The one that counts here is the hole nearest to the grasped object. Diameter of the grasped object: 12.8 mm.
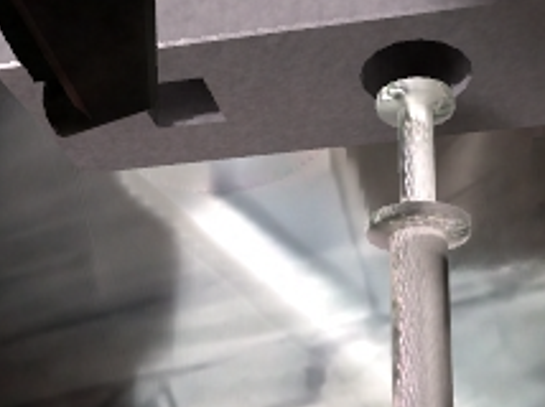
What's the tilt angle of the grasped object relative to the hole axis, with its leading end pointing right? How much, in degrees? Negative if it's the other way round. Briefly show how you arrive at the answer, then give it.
Leading end at [415, 99]
30 mm back along its center line: [420, 321]
If it were straight, that would be at [421, 316]
The difference has a component of 1.7 px left
At about 8.46 px/mm, that's 1.7 / 8.46 = 0.2 mm
Its tail end leans asin(0.2 / 30) = 0° that way
Final answer: 0

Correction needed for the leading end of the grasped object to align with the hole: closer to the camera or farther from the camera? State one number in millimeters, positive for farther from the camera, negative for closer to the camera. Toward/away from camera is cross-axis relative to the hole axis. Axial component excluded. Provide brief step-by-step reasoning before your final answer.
Leading end at [415, 99], hole at [415, 75]
Gap along the axis ≈ 1.1 mm
Pushed straight in, it lands at [415, 91]
Its miss has a component of 15.7 px farther from the camera
Scale that way ≈ 4.75 px/mm
Offset = 15.7 / 4.75 = 3.3 mm
Final answer: -3.3

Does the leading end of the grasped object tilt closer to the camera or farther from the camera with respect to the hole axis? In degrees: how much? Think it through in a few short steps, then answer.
If it were straight, the grasped object would be seen about 56° from end-on
It's seen about 59° from end-on
Its tail end leans 59 - 56 = 3° farther from the camera, so its leading end points closer to the camera
Final answer: closer, 3°

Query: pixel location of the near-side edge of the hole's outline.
[414, 39]

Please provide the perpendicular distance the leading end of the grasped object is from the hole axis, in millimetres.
3.3 mm
